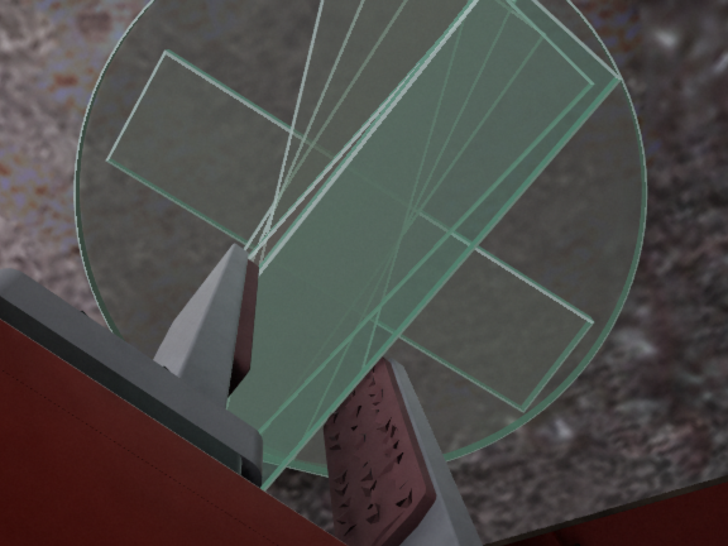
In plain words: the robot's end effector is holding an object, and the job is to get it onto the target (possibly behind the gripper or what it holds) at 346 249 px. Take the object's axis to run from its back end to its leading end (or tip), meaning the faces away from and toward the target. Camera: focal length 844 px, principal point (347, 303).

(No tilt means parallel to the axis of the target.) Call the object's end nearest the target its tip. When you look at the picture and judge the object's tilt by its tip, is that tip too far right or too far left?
The tip is too far left.
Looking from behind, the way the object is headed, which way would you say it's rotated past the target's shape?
Counterclockwise.
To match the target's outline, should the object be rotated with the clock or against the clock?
with
